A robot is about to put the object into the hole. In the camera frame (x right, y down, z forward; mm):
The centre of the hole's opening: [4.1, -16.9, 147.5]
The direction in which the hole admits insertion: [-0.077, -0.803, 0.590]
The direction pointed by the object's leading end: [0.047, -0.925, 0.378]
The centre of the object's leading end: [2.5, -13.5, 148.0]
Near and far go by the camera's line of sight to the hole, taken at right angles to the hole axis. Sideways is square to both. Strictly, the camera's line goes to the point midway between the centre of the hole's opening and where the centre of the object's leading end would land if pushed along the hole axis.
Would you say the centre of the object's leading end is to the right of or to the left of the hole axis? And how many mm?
2.0 mm left

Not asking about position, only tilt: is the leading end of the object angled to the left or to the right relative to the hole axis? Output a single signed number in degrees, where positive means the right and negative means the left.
8

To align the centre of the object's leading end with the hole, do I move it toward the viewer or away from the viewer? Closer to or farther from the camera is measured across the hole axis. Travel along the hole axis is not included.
toward

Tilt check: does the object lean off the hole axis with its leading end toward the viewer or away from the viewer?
toward
